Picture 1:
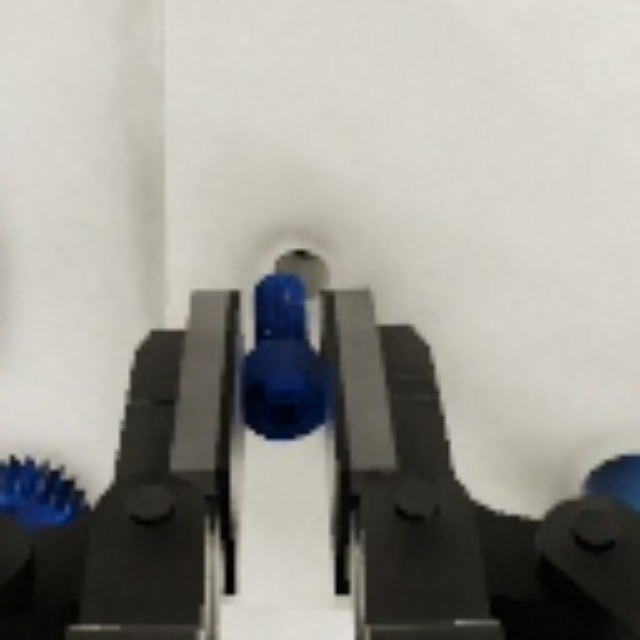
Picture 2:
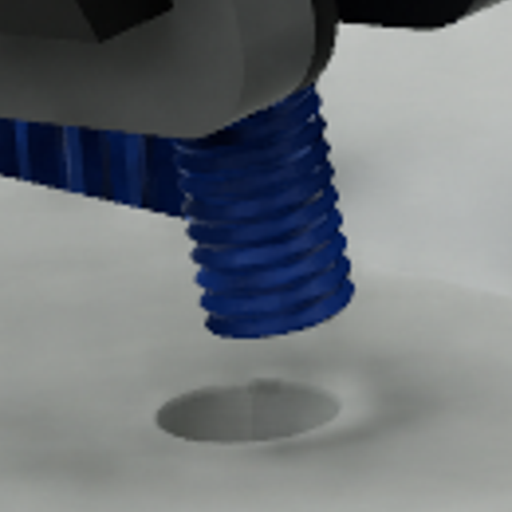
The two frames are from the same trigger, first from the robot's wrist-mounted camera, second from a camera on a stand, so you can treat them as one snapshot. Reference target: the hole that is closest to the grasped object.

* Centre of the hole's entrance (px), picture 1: (299, 277)
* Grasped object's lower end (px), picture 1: (279, 292)
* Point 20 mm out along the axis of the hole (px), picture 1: (293, 352)
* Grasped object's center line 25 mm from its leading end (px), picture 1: (283, 401)
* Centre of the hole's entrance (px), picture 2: (248, 408)
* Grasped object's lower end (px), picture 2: (279, 309)
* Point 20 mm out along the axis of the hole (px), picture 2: (217, 22)
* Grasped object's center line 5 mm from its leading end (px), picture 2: (262, 216)
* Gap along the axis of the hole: 4.3 mm
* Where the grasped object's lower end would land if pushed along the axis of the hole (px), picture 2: (286, 390)
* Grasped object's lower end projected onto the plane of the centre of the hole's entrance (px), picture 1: (280, 277)
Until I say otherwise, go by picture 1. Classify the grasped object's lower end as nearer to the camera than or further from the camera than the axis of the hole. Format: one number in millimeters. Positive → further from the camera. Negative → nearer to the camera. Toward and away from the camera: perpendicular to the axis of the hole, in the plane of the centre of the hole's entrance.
0.4
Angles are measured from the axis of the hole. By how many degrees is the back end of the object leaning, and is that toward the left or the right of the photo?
5°, toward the right.
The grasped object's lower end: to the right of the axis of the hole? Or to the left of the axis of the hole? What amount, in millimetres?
Left, 2.9 mm
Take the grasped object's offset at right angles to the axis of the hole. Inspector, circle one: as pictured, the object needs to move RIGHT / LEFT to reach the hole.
Right
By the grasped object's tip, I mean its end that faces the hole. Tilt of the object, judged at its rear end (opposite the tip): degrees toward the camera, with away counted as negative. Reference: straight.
-3°
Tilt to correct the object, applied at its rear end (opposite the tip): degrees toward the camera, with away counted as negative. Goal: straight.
3°
